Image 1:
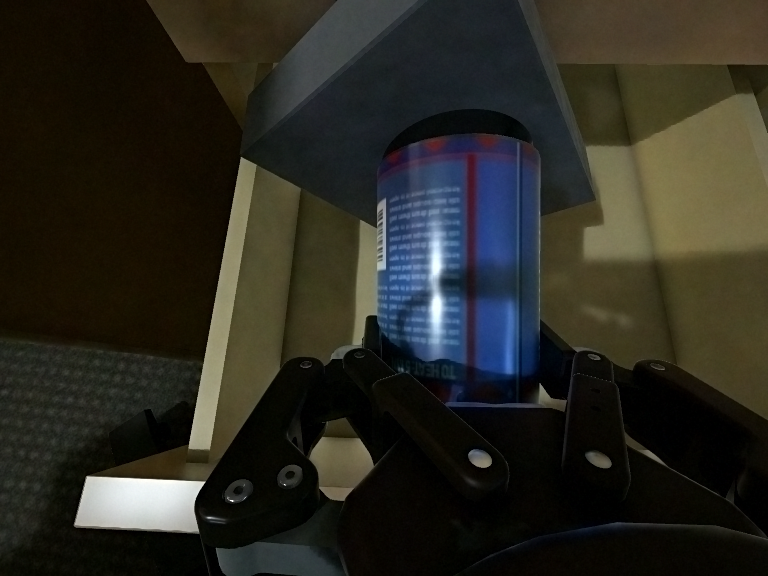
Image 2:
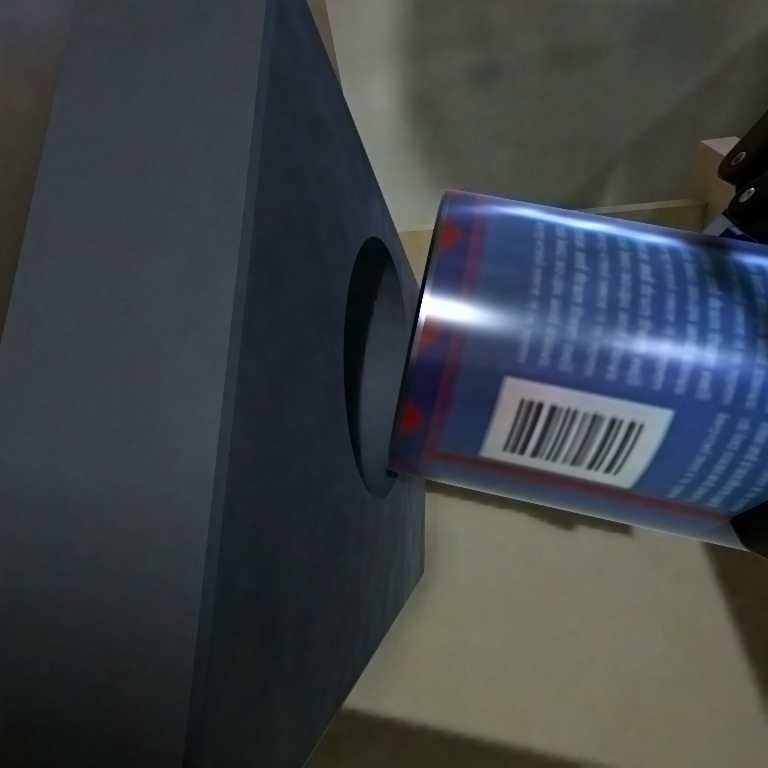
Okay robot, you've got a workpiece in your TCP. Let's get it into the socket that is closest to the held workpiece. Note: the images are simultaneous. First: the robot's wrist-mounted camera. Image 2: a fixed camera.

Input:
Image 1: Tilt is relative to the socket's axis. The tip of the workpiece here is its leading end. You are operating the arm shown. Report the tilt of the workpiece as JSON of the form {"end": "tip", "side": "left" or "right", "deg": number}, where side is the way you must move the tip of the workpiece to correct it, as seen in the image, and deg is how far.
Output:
{"end": "tip", "side": "left", "deg": 3.9}
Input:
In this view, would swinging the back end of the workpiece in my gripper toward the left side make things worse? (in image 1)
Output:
Yes
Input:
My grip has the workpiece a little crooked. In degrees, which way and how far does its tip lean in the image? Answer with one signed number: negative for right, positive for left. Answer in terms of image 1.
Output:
-3.9°
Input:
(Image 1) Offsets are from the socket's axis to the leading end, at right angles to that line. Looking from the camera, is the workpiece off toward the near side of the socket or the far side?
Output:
Near side
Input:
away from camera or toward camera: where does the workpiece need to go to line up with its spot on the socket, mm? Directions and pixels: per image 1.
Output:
away from camera, 13.7 mm
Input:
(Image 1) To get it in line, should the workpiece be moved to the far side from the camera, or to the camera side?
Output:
To the far side from the camera, 13.7 mm.
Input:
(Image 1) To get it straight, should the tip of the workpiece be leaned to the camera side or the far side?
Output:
Lean it 15.8° to the far side.
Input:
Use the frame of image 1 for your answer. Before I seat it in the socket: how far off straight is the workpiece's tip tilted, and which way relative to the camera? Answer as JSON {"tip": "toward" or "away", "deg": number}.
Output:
{"tip": "toward", "deg": 15.8}
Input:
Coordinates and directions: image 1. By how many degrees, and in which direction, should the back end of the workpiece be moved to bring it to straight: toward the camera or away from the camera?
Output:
15.8°, toward the camera
